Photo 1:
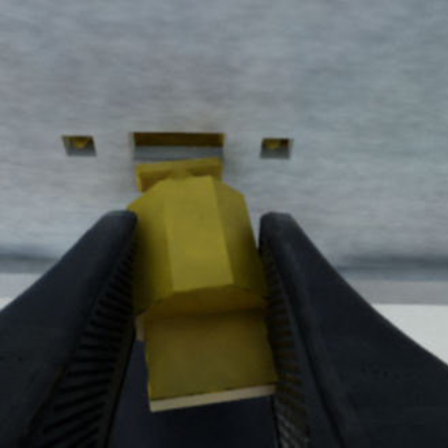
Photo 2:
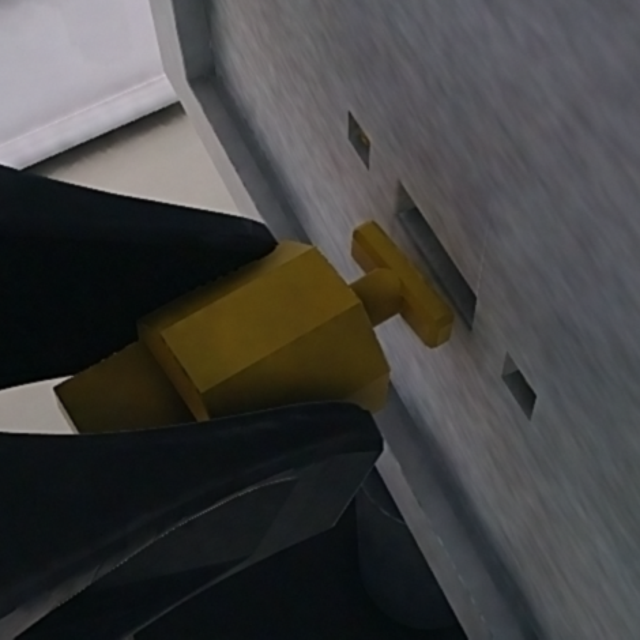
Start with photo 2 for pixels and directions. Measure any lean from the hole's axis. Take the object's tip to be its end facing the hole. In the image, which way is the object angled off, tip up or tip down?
Tip up
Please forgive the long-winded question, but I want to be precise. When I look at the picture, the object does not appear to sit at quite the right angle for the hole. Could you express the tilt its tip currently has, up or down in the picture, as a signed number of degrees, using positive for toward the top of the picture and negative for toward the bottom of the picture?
+7°
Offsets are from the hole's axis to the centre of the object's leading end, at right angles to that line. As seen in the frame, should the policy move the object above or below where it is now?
Above
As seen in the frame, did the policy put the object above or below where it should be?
Below
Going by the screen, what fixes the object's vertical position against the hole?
Bring it higher
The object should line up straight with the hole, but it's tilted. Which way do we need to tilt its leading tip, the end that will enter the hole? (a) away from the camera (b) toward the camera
b
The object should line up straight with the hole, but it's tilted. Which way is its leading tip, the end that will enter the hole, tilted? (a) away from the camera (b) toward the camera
a
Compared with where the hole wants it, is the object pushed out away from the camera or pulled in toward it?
Pushed out
